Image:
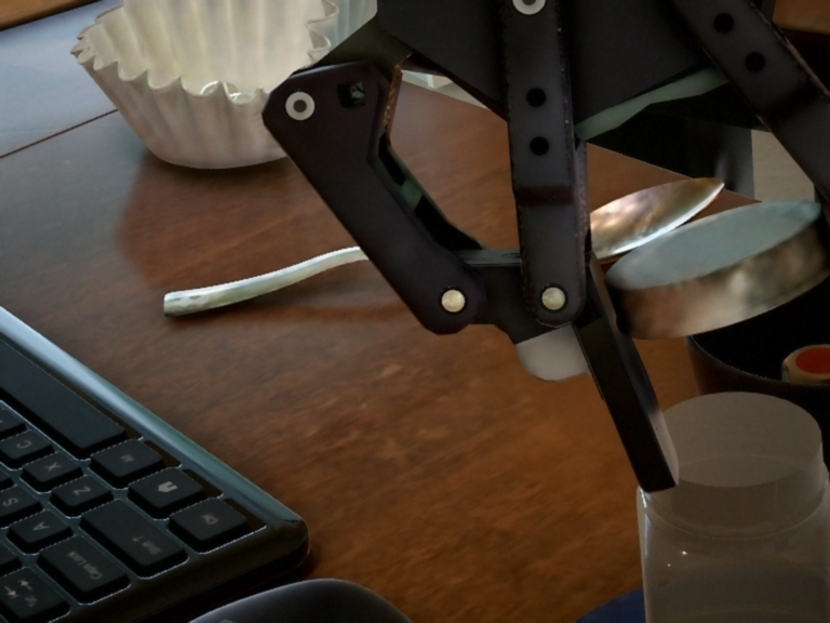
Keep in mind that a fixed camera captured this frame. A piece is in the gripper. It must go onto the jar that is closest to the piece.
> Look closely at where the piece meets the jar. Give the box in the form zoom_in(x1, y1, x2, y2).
zoom_in(390, 140, 830, 580)
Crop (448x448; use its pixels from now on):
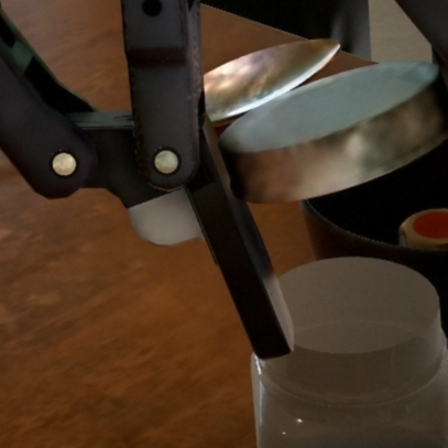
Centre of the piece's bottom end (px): (344, 154)
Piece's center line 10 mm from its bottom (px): (328, 107)
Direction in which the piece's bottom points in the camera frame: [0.36, 0.91, 0.22]
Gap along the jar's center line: 39 mm
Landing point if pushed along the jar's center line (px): (354, 325)
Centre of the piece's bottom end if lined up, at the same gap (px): (339, 133)
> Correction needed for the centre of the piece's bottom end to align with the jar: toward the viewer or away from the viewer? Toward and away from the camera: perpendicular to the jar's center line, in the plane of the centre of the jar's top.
Away
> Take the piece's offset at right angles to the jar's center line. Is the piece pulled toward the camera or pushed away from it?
pulled
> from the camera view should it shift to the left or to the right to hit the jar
to the left
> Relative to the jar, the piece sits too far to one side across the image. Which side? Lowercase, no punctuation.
right
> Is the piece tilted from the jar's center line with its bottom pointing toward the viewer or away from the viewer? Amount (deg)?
Toward, 12.7°
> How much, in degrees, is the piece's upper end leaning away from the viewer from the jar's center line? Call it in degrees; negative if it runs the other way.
12.7
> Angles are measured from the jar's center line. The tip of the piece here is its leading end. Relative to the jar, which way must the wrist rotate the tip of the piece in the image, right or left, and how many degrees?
Left, 15.4 degrees
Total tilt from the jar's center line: 19.9°
